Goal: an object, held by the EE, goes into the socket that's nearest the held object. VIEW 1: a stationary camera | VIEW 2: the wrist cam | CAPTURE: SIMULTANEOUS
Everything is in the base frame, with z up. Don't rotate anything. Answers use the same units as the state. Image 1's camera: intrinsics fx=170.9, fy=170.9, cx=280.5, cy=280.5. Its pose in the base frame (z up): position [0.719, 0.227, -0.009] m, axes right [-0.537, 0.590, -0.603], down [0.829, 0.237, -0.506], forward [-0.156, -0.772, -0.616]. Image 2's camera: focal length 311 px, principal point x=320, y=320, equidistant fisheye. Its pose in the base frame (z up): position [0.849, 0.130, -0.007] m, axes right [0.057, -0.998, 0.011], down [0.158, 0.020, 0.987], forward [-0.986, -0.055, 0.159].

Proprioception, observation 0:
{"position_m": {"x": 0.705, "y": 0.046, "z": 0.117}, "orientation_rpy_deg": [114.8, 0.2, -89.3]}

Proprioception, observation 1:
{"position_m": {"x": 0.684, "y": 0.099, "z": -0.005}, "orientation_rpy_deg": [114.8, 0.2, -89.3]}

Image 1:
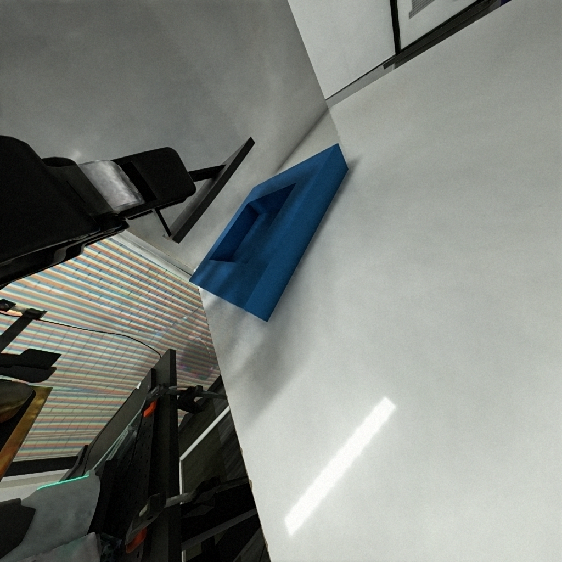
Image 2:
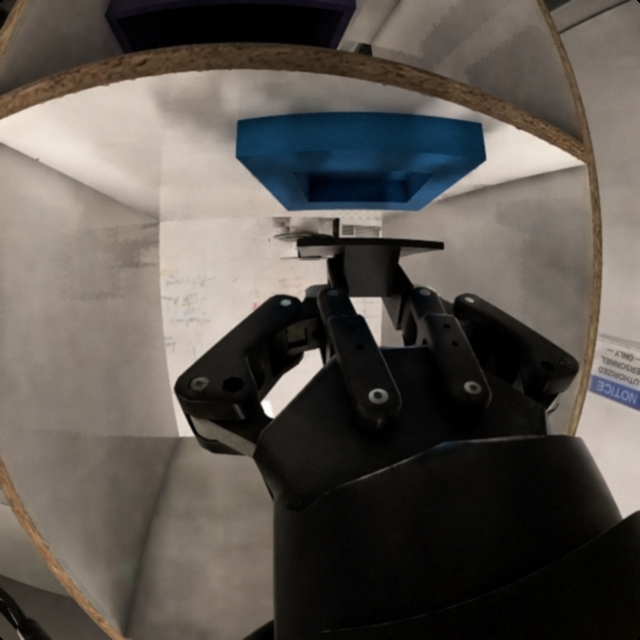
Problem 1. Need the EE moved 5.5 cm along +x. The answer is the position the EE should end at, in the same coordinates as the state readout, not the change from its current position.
{"x": 0.739, "y": 0.099, "z": -0.005}

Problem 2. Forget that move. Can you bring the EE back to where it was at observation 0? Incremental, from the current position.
{"x": 0.021, "y": -0.053, "z": 0.122}
